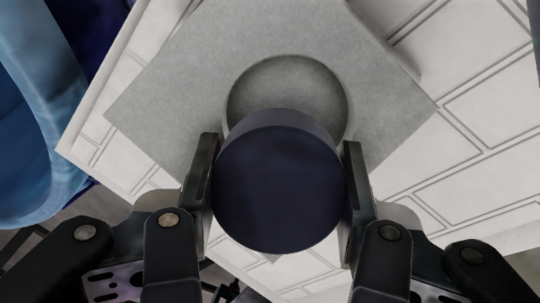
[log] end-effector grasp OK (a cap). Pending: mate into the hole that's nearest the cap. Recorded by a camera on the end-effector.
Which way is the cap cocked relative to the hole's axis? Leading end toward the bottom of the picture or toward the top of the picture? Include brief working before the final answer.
Leading end at (278, 164)
20 mm back along its center line: (278, 185)
If it were straight, that would be at (279, 181)
The difference has a component of 3.6 px toward the bottom of the picture
At about 2.99 px/mm, that's 3.6 / 2.99 = 1.2 mm
Its back end leans asin(1.2 / 20) = 3° that way, so its leading end points toward the top of the picture
=> up

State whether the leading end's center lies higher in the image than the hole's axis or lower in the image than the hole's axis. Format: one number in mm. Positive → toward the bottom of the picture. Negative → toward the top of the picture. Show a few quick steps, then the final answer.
Leading end at (278, 164), hole at (288, 121)
Gap along the axis ≈ 1.5 mm
Pushed straight in, it lands at (278, 163)
Its miss has a component of 41.8 px toward the bottom of the picture
Scale that way ≈ 2.7 px/mm
Offset = 41.8 / 2.7 = 15.5 mm
=> +15.5

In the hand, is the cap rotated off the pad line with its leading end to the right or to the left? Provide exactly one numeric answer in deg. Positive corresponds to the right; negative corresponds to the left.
0
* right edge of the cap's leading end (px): (337, 165)
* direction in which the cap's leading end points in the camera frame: [0.03, -0.30, 0.95]
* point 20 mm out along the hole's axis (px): (291, 133)
